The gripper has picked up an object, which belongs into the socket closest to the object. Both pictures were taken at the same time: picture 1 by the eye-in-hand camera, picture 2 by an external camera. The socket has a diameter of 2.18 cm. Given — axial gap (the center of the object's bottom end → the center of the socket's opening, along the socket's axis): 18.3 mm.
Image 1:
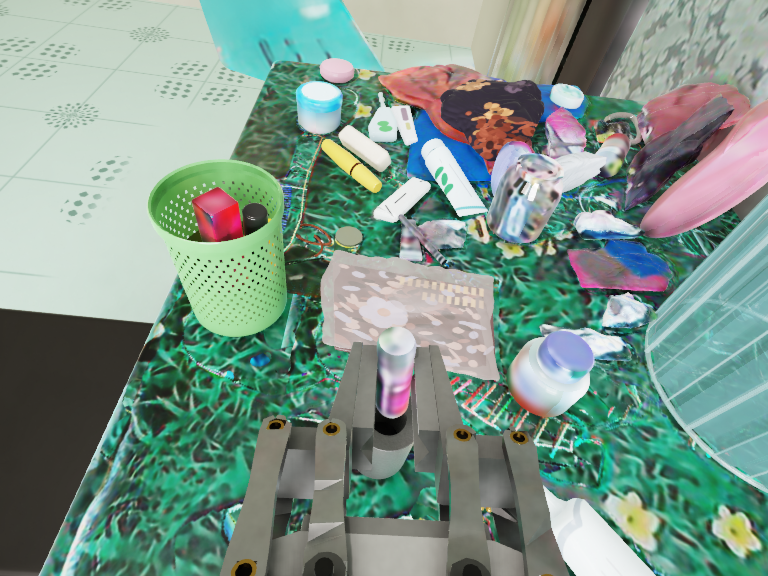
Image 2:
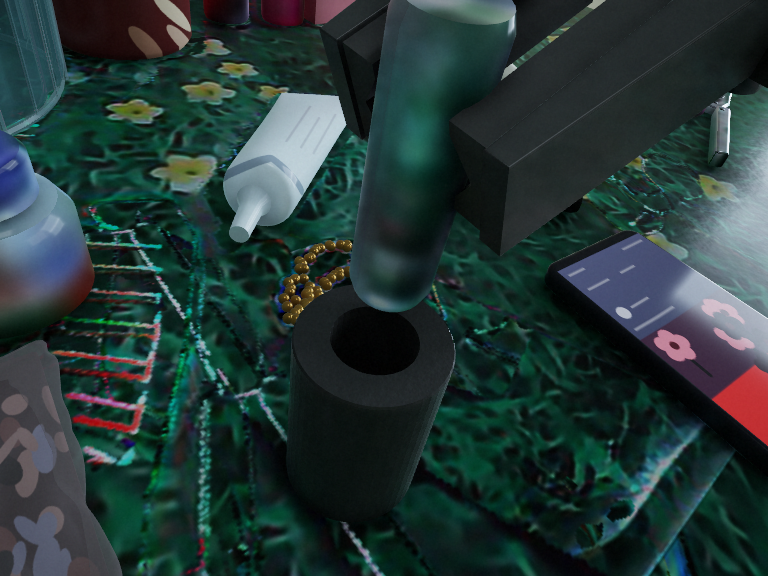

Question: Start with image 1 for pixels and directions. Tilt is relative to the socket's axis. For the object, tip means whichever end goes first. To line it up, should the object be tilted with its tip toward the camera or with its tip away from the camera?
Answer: Tilt it 3.0° with its tip away from the camera.

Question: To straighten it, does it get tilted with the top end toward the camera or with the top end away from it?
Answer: Top toward

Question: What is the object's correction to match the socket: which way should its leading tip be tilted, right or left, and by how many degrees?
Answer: Left, 6.4 degrees

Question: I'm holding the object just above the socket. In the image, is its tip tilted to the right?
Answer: Yes

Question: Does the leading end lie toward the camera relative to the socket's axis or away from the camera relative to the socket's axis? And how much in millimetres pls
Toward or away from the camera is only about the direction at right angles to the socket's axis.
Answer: Toward, 0.5 mm
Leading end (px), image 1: (391, 404)
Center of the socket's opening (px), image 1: (388, 416)
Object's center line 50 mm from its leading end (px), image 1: (395, 352)
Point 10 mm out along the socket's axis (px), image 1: (390, 410)
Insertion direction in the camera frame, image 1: [-0.12, 0.62, 0.77]
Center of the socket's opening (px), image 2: (375, 338)
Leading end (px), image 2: (389, 282)
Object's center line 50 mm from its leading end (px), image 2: (442, 61)
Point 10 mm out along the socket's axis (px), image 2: (381, 309)
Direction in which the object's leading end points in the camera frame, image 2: [-0.15, 0.64, 0.76]
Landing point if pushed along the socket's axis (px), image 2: (377, 338)
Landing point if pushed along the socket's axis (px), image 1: (387, 417)
